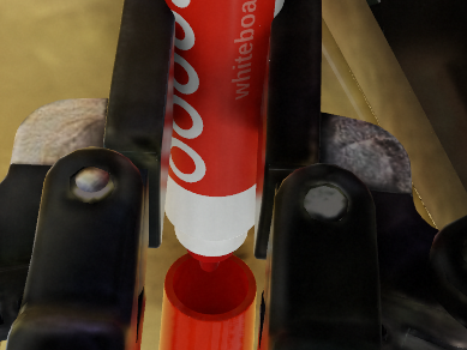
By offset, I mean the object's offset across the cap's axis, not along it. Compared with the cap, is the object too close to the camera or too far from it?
Too far
